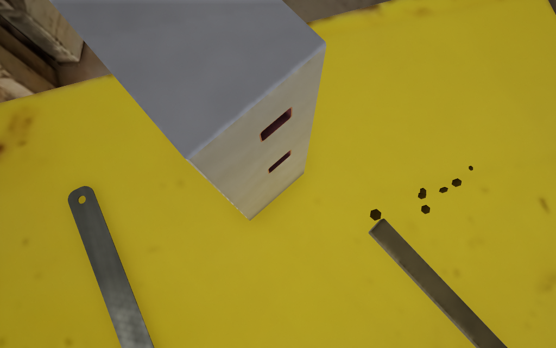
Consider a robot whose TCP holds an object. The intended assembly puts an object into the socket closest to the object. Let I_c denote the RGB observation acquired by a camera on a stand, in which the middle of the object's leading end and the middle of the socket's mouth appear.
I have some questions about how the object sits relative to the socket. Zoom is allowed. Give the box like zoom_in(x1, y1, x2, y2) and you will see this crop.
zoom_in(200, 70, 470, 340)
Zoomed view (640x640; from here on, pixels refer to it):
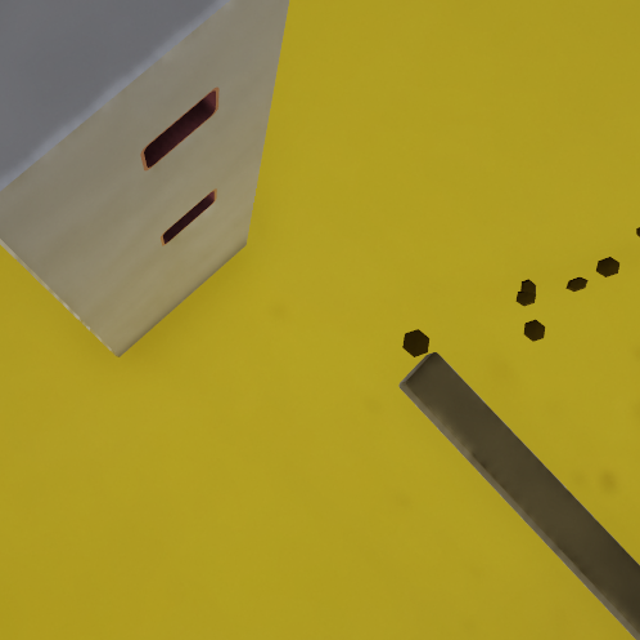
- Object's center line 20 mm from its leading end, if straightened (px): (532, 490)
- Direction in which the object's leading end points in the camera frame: [-0.68, -0.73, 0.11]
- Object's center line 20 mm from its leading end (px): (529, 487)
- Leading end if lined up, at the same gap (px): (366, 410)
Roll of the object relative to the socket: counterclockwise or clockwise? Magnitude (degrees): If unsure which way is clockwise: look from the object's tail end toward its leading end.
9° clockwise
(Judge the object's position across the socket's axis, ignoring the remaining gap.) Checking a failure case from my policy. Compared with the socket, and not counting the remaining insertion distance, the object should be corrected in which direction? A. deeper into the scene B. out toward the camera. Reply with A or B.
A
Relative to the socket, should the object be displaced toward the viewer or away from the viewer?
Away from the viewer
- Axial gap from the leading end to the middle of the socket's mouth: 35 mm
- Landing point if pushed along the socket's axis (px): (231, 173)
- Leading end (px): (416, 367)
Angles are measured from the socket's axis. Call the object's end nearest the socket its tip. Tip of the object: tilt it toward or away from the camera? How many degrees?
Away, 5°
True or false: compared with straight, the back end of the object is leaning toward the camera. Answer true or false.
false
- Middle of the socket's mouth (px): (189, 217)
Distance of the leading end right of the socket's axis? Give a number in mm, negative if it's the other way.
8
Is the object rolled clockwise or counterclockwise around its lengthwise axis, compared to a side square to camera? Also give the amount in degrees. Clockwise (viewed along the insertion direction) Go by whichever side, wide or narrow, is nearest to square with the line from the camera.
22° clockwise
